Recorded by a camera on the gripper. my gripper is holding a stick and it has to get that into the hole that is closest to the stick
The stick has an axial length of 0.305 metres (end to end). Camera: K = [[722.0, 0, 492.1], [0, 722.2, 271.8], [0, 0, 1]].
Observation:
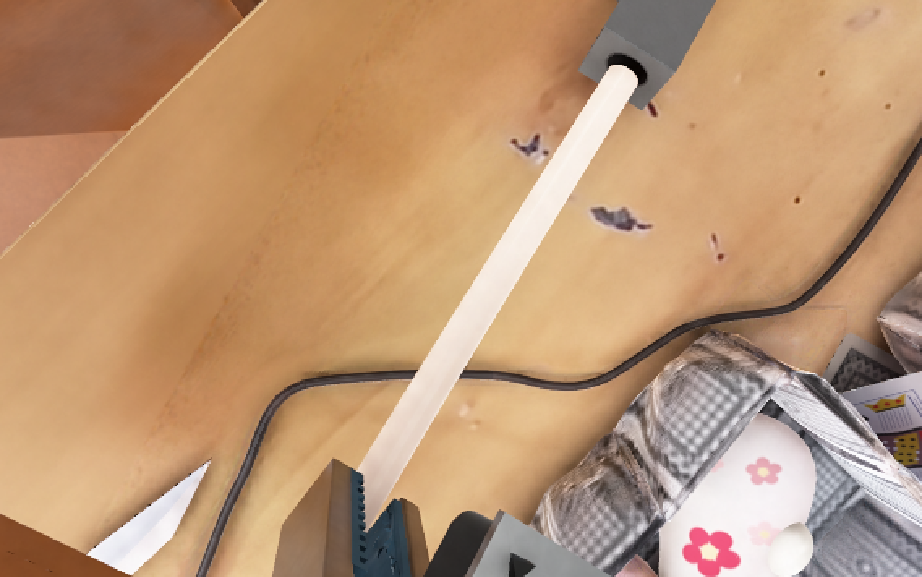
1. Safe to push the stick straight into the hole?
Yes. It's lined up and straight, so push it straight in.
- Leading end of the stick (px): x=623, y=76
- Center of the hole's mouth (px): x=626, y=70
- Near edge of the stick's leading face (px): x=628, y=67
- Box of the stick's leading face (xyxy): [608, 64, 638, 88]
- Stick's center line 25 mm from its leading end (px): x=588, y=135
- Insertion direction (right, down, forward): [0.49, -0.82, 0.28]
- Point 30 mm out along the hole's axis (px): x=585, y=140
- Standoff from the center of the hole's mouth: 3 mm
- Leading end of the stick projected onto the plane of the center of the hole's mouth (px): x=626, y=70
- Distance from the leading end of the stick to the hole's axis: 0 mm
